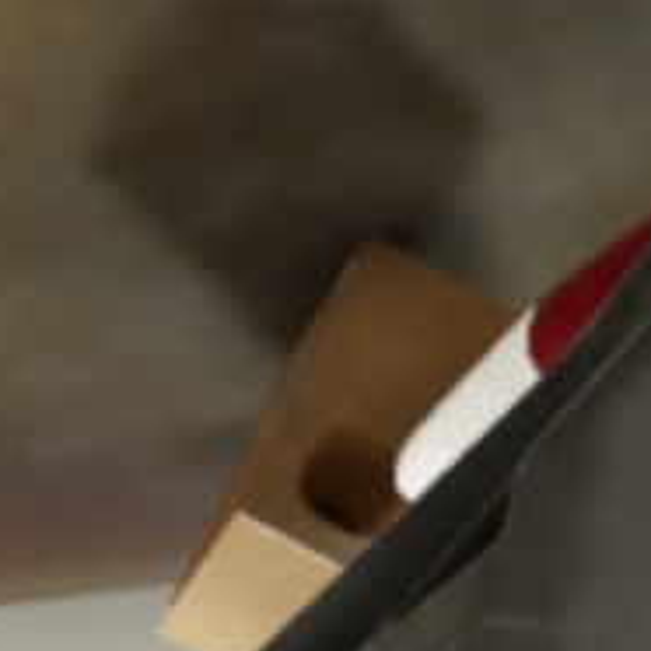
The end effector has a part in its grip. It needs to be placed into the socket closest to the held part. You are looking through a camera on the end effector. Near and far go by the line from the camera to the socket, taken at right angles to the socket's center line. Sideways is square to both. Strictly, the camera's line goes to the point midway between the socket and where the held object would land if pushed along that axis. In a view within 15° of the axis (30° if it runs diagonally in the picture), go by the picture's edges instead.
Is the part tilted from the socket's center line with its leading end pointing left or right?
Left
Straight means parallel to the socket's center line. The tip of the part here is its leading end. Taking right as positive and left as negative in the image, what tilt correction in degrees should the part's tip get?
9°
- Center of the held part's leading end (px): [408, 486]
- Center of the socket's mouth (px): [354, 482]
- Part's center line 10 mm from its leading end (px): [450, 455]
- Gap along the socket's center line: 5.8 mm
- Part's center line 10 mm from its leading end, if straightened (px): [438, 449]
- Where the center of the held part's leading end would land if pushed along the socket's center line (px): [391, 507]
